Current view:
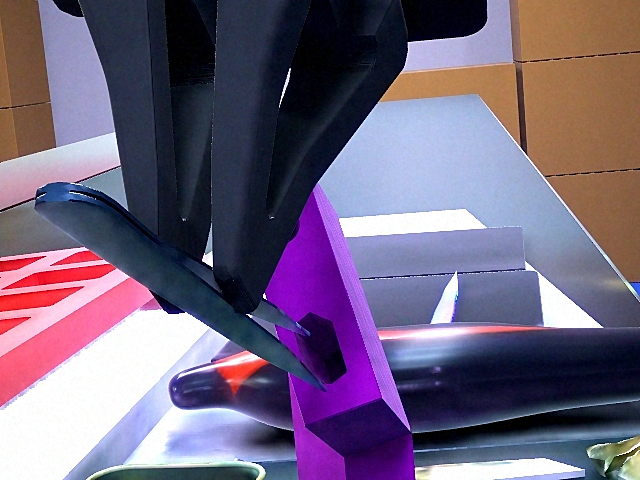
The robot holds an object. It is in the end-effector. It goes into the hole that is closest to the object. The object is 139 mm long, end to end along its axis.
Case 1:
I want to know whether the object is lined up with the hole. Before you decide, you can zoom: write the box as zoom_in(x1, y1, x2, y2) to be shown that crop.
zoom_in(210, 240, 450, 480)
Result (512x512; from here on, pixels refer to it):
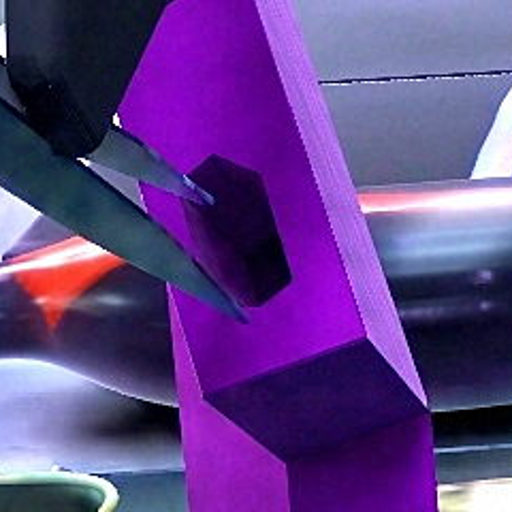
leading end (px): (229, 260)
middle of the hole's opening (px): (233, 230)
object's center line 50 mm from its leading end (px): (106, 183)
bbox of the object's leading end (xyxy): [205, 198, 253, 324]
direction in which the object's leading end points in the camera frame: [0.21, 0.24, 0.95]
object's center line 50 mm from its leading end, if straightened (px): (99, 125)
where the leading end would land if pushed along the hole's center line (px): (250, 282)

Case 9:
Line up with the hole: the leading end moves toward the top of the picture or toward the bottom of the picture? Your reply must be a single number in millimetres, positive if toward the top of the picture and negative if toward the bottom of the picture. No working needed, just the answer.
6

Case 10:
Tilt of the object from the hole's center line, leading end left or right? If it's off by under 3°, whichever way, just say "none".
none

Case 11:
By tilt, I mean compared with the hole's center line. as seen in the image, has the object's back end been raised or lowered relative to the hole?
it's been lowered.

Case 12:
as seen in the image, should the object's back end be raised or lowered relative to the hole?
it should be raised.
